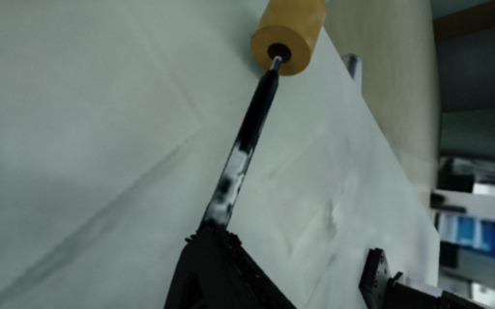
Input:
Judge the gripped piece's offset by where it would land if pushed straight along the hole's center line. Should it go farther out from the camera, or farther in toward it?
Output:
Farther out from the camera, 1.7 mm.
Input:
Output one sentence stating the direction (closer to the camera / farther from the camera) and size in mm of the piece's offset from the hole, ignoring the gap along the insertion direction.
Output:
The piece is 1.7 mm closer to the camera.
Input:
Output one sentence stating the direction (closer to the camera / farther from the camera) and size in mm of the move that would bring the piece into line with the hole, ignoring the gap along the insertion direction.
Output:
Move it 1.7 mm farther from the camera.
